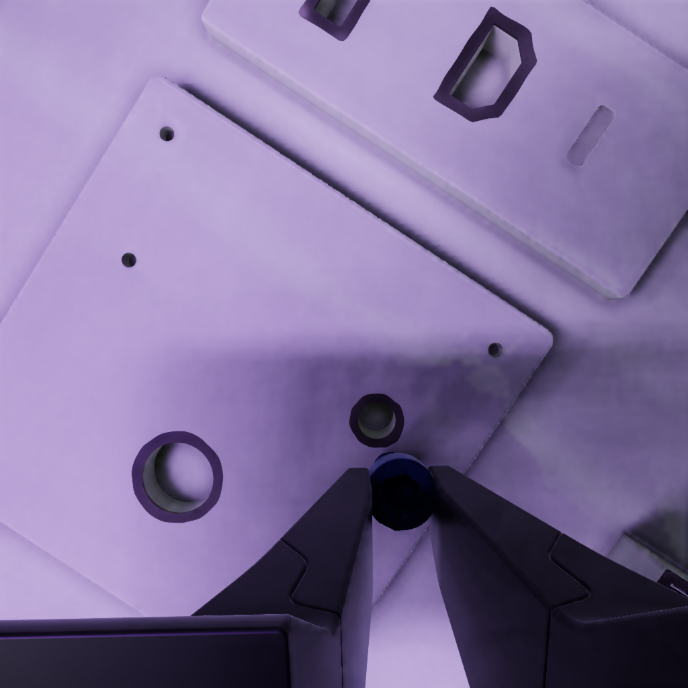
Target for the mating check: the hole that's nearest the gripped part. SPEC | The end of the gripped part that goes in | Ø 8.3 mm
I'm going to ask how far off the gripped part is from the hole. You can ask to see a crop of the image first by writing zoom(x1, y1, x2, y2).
zoom(280, 390, 470, 580)
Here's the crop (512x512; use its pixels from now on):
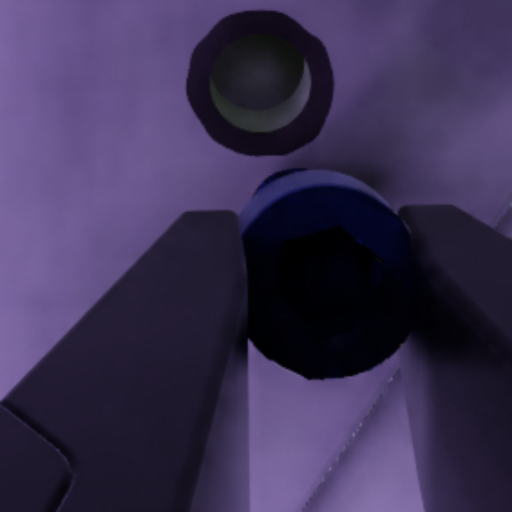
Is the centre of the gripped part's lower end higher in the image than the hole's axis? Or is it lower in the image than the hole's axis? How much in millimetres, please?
11.1 mm lower
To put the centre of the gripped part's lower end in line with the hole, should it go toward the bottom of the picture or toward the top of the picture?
up
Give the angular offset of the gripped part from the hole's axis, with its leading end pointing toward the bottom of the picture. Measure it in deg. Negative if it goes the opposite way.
+7
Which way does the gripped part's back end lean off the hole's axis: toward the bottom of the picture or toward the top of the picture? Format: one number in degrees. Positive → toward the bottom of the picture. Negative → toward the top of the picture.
-7
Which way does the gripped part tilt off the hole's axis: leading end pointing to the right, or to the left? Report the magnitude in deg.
1° left
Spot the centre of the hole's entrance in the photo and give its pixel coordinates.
[260, 84]
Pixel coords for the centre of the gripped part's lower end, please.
[295, 216]
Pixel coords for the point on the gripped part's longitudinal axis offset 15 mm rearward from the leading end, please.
[310, 247]
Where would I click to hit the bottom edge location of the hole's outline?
[260, 134]
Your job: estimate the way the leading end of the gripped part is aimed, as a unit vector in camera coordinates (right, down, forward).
[0.01, 0.07, 1.00]
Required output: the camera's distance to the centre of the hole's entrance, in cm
12.8 cm
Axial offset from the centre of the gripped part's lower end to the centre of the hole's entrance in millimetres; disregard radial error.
Can't tell exactly when looking along the axis: roughly 0 to 7 mm. A look from the side would help.
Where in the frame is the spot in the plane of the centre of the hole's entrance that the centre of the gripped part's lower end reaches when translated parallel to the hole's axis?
[294, 210]
